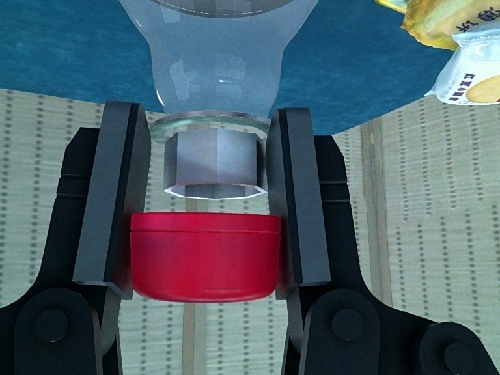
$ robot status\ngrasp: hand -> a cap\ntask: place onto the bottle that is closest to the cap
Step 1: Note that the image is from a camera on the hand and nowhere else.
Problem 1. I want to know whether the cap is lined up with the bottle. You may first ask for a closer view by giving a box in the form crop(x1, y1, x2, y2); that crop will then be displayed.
crop(60, 70, 340, 350)
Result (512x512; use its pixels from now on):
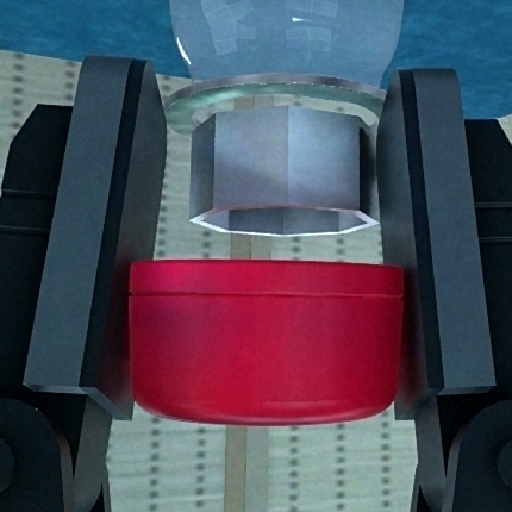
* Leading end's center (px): (269, 266)
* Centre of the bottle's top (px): (285, 222)
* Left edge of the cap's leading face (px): (132, 263)
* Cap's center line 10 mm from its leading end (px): (266, 355)
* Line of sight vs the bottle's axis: 80.2°
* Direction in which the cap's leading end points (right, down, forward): [0.02, -0.99, 0.11]
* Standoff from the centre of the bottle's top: 7.8 mm
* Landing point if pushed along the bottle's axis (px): (270, 199)
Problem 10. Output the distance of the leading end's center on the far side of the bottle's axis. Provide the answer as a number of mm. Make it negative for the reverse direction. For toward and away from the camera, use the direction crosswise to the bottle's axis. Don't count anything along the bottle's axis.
-15.3
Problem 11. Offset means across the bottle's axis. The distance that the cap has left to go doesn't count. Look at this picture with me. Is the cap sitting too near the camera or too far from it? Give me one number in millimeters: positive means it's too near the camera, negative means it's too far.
+15.3 mm
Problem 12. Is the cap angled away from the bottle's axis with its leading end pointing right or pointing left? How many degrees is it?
0.7° right
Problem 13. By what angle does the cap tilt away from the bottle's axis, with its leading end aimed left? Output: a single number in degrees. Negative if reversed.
-0.7
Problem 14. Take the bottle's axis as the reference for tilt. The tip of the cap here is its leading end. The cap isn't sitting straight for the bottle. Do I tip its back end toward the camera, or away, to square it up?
Toward
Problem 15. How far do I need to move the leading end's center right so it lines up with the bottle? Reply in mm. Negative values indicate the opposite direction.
1.9
